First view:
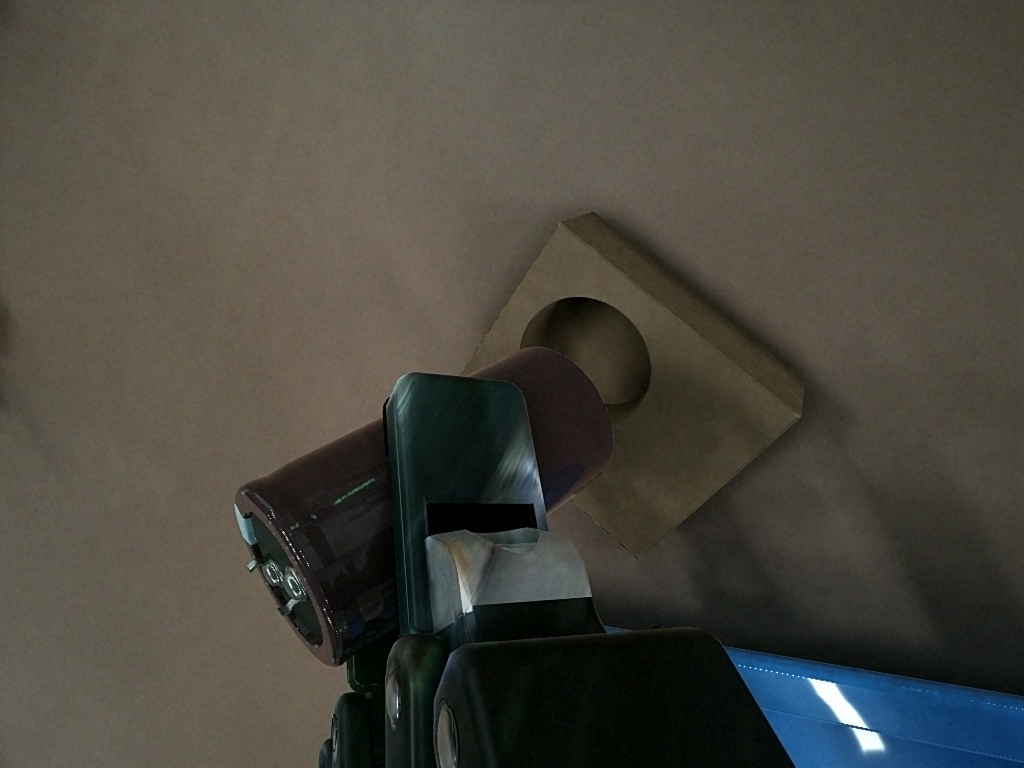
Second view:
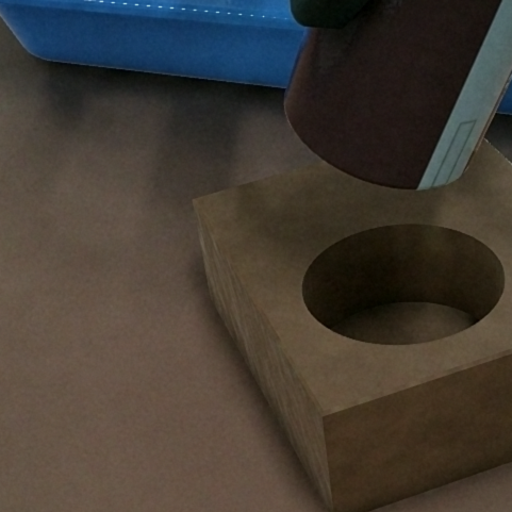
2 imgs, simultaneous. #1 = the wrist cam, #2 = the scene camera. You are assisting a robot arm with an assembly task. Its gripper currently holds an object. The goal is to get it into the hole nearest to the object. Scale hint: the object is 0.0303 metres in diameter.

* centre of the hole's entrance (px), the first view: (582, 365)
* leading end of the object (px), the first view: (557, 414)
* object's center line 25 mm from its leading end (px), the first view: (463, 470)
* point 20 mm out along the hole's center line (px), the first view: (550, 393)
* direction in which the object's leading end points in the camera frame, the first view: [0.72, -0.38, 0.58]
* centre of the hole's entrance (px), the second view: (402, 280)
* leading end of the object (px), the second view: (377, 128)
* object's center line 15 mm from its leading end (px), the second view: (411, 43)
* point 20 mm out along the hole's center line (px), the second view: (396, 175)
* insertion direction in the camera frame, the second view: [0.13, 0.74, 0.67]
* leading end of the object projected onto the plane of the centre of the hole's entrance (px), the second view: (386, 269)
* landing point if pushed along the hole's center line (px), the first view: (597, 373)
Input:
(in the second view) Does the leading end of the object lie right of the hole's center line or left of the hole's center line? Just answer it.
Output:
left
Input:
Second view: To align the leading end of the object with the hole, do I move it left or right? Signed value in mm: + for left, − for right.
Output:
-3
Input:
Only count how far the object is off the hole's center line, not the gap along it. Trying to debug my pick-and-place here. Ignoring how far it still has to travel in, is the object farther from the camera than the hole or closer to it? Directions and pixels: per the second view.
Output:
Farther
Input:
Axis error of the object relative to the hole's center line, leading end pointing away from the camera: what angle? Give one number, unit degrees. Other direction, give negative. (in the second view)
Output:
5
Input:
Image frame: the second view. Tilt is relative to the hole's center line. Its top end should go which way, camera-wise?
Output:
Away from the camera.
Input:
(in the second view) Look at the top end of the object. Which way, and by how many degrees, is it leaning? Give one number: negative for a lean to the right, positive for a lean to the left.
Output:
-22°
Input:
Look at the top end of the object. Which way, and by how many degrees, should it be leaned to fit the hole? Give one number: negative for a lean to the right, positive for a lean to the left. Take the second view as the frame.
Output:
+22°
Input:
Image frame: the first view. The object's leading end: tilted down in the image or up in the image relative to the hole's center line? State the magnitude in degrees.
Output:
8° up
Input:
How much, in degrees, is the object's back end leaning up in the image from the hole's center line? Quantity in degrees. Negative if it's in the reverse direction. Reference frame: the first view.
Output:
-8
